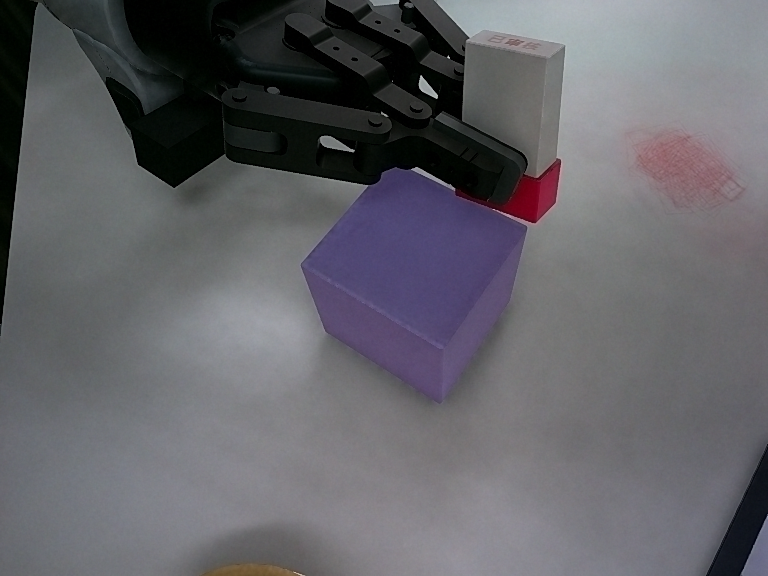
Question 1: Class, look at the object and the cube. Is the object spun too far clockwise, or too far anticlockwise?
clockwise
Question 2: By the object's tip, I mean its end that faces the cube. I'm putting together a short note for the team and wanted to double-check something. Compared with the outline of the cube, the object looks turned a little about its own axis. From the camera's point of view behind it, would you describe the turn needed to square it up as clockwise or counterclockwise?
Counterclockwise
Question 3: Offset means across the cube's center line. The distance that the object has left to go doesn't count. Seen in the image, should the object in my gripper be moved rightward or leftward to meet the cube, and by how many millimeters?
Leftward, 35.6 mm
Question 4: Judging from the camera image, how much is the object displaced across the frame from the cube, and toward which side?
35.6 mm toward the right
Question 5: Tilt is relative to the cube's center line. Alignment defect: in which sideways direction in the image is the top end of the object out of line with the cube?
Left
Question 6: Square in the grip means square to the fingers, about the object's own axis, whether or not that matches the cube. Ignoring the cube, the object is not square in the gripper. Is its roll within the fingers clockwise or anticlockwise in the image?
Clockwise
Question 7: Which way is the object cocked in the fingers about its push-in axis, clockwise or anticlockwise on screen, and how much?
clockwise, 6°
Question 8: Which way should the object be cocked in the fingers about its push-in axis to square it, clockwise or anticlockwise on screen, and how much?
anticlockwise, 6°
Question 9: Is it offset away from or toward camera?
Away
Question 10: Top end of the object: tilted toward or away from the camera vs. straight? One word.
away
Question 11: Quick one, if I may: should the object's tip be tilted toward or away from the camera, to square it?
Away
